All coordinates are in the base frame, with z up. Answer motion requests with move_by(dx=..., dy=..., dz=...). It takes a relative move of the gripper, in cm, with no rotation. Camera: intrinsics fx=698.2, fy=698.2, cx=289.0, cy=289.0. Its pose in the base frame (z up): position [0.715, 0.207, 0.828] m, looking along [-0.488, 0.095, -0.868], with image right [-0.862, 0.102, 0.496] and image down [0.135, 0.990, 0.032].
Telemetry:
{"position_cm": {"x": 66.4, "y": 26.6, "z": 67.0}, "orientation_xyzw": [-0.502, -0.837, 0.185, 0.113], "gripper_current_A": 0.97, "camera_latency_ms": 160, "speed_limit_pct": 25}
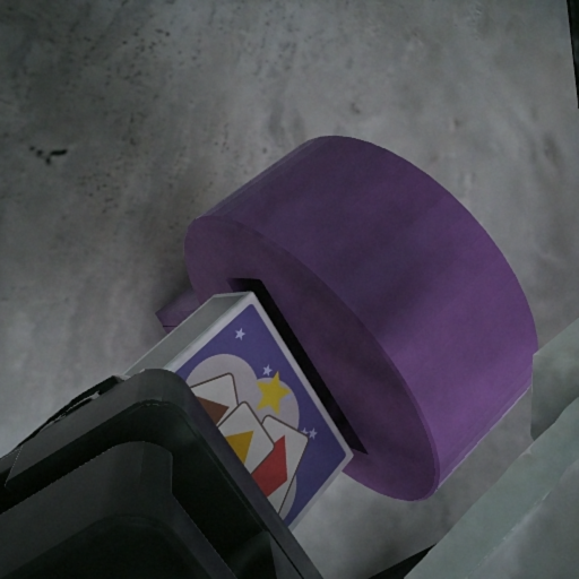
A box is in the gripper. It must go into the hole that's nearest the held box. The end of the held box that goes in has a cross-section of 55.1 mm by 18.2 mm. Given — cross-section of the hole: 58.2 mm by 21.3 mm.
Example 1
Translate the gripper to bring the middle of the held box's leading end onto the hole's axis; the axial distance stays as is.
move_by(dx=0.0, dy=0.0, dz=0.0)
